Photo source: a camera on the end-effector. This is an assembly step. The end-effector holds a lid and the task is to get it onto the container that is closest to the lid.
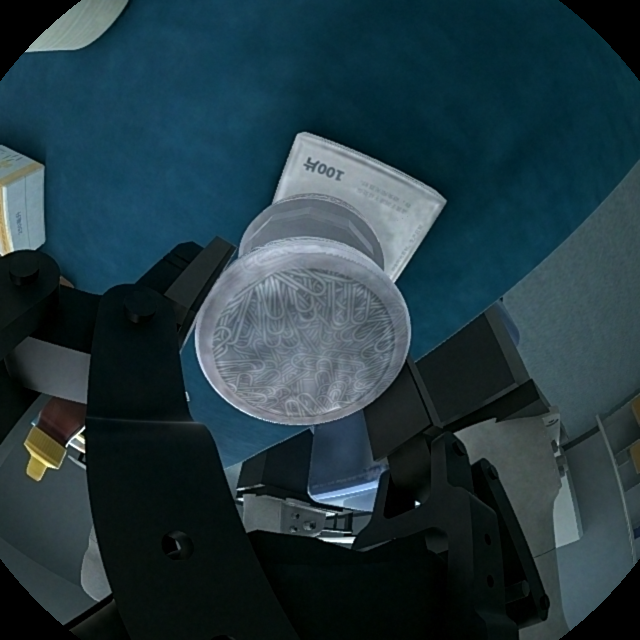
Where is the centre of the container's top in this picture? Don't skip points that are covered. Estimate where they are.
[306, 281]
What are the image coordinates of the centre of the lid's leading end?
[303, 337]
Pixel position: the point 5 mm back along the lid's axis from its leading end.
[304, 347]
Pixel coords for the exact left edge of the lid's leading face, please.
[202, 324]
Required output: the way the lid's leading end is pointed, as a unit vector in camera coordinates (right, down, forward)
[-0.11, -0.50, 0.86]
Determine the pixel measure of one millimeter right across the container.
2.5
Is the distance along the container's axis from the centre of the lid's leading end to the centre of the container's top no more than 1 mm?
No
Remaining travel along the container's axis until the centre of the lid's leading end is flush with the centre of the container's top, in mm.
31.0 mm
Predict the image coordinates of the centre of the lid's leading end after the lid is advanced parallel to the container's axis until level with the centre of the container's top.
[314, 281]
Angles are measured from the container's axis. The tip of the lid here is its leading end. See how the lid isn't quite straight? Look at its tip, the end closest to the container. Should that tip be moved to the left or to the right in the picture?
Right
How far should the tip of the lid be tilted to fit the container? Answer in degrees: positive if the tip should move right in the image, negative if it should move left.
+9°
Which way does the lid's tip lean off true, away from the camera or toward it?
Away
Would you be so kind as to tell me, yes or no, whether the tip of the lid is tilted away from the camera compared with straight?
Yes
